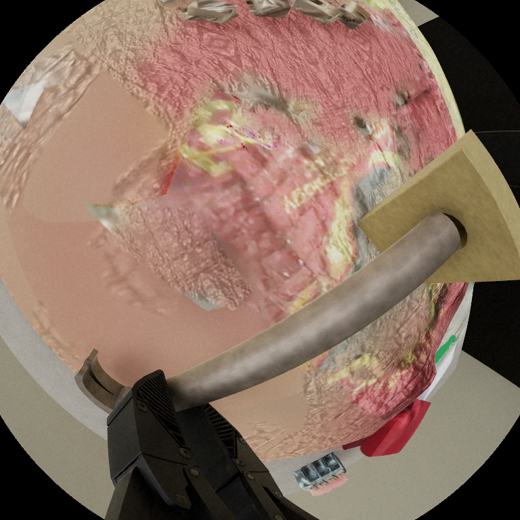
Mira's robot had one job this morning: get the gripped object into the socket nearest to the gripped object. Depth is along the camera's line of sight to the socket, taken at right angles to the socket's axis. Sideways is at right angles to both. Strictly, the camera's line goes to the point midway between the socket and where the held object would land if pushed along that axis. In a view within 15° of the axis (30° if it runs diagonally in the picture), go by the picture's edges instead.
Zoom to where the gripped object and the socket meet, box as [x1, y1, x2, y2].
[250, 150, 520, 420]
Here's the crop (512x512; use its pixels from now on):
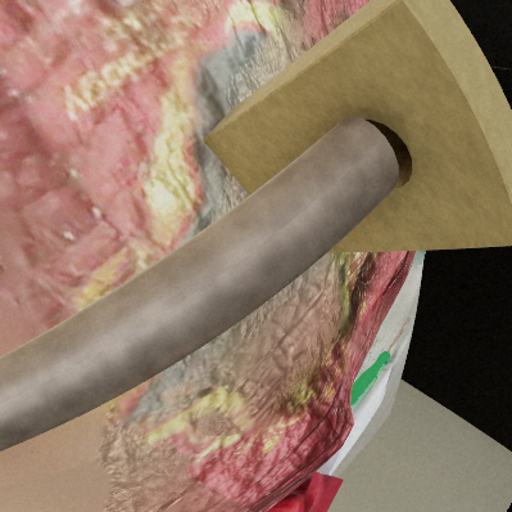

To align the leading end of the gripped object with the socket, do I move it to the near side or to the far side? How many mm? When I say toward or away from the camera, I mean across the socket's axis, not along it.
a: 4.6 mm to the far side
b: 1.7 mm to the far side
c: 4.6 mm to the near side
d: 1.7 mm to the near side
a

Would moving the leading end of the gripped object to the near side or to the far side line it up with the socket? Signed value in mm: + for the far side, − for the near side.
4.6

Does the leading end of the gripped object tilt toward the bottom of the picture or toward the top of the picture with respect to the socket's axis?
Down

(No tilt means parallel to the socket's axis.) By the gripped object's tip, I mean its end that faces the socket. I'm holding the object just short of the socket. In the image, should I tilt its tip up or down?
Up

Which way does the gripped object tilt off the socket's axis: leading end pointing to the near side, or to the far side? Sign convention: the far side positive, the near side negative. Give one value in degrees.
-6.1

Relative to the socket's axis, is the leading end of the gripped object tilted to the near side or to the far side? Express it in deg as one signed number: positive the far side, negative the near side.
-6.1

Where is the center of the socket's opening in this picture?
[376, 155]

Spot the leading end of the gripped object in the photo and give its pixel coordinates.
[367, 154]

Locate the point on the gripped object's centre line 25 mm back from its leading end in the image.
[305, 210]

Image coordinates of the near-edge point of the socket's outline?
[390, 128]

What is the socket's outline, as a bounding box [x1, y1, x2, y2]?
[341, 119, 412, 189]

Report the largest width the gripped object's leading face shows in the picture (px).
86

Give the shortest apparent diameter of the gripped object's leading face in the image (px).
45

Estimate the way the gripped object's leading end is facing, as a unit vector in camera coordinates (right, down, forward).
[0.81, -0.56, -0.18]

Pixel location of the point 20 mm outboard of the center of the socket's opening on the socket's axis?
[346, 206]

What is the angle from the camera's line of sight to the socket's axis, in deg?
47.1

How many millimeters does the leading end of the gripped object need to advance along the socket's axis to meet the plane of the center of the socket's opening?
5.9 mm

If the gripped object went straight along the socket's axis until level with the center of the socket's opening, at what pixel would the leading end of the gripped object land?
[375, 140]
